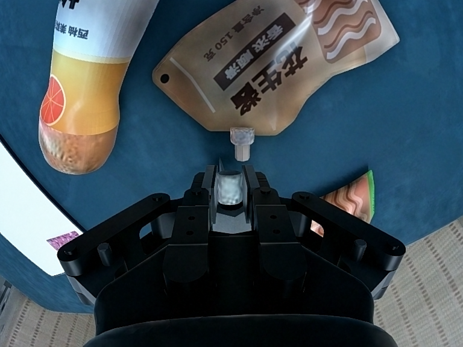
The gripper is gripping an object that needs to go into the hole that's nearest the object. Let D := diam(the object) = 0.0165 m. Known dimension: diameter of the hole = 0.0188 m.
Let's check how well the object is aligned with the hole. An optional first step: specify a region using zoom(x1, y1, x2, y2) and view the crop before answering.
zoom(190, 160, 290, 260)
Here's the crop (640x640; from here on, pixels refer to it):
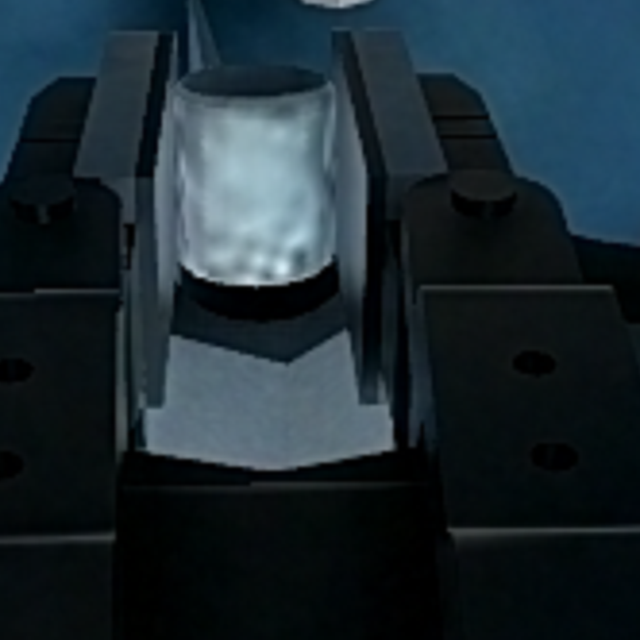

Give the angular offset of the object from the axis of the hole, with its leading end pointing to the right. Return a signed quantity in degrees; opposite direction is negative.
-0.6

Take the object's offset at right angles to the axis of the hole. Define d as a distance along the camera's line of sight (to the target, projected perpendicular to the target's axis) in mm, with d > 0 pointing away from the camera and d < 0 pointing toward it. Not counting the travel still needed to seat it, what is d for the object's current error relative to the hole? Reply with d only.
-6

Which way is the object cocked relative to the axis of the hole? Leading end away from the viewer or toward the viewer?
toward

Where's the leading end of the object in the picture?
(255, 262)

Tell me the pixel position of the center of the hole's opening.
(261, 261)

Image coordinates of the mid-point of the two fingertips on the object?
(256, 146)

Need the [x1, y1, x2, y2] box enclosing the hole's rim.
[173, 206, 348, 321]

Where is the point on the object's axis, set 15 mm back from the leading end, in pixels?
(254, 120)

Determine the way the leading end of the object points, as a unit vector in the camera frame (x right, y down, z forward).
[0.01, 0.97, 0.24]

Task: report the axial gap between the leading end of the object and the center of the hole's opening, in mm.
5 mm

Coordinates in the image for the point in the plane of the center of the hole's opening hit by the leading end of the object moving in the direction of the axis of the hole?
(256, 298)
